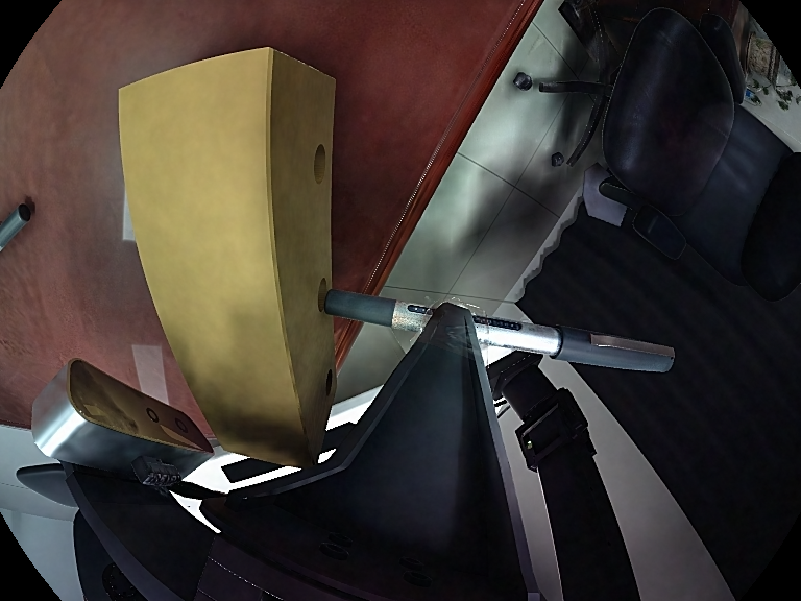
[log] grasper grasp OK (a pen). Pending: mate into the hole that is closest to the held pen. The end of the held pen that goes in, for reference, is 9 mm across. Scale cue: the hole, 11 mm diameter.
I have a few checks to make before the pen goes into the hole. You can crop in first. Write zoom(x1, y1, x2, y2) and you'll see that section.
zoom(300, 240, 420, 360)
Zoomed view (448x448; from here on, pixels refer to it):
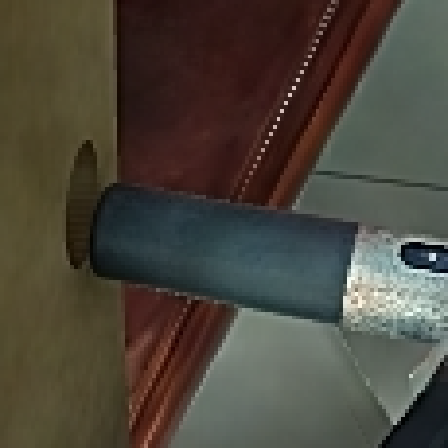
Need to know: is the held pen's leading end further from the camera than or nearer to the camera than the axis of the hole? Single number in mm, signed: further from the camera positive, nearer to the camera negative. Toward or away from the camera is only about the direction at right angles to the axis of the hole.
3.5
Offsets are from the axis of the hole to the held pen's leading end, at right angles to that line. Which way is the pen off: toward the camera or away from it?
Away from the camera, 3.5 mm.
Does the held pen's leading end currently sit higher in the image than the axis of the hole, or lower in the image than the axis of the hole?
Lower
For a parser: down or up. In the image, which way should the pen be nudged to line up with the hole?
up
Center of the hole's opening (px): (82, 204)
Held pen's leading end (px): (102, 228)
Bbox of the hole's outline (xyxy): [65, 140, 98, 269]
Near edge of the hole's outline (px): (66, 202)
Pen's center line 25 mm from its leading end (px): (381, 281)
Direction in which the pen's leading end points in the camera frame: [-0.98, -0.18, 0.04]
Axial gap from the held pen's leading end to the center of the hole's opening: 1.1 mm
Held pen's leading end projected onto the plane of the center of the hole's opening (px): (90, 227)
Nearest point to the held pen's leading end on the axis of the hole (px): (95, 205)
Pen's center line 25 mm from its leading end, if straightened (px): (385, 256)
